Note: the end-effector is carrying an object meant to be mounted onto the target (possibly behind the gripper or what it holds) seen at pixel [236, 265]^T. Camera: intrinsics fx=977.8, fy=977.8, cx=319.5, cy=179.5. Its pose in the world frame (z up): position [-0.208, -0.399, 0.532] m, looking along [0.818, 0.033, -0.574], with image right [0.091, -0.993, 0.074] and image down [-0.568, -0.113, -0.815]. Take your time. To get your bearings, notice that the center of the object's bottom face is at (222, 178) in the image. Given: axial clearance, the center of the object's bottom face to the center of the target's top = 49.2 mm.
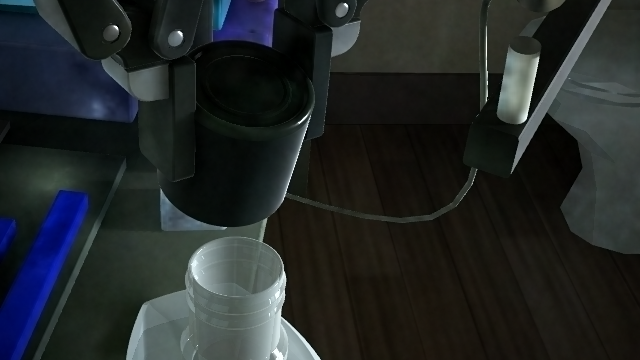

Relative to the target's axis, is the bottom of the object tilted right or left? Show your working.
Bottom at (222, 178)
30 mm back along its center line: (239, 109)
If it were straight, that would be at (223, 96)
The difference has a component of 16.2 px right
At about 3.38 px/mm, that's 16.2 / 3.38 = 4.8 mm
Its top leans asin(4.8 / 30) = 9° that way, so its bottom points left
So: Left

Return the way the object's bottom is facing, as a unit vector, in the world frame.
[0.17, 0.19, -0.97]

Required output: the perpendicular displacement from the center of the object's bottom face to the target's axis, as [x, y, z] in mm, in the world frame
[16.0, -3.0, 0.0]

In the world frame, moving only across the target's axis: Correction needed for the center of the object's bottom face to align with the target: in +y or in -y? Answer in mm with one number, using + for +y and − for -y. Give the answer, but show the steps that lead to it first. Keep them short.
Move right ≈ 5.4 mm, along [0.15, -0.99, 0.00]
Move away from the camera ≈ 15.4 mm, along [0.99, 0.15, 0.00]
y: 5.4 × -0.99 + 15.4 × 0.15 = -3.0 mm
So: -3.0

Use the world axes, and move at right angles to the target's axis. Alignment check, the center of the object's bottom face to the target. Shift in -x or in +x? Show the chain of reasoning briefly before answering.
Move right ≈ 5.4 mm, along [0.15, -0.99, 0.00]
Move away from the camera ≈ 15.4 mm, along [0.99, 0.15, 0.00]
x: 5.4 × 0.15 + 15.4 × 0.99 = 16.1 mm
So: +x

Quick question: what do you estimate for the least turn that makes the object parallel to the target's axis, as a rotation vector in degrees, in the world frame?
[-11, 10, 0]

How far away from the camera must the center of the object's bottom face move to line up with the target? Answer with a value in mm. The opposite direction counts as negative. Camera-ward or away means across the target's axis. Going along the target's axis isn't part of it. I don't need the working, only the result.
+15.4

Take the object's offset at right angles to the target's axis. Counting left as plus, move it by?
-5.4 mm

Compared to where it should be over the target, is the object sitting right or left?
left

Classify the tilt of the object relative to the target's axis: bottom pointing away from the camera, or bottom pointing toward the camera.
Away
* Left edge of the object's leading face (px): (156, 169)
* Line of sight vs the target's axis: 50 deg
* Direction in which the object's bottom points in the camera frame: [-0.24, 0.67, 0.70]
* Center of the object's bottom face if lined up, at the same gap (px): (239, 151)
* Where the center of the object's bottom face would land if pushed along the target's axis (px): (220, 294)
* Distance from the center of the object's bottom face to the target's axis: 16.3 mm
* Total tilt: 15 deg
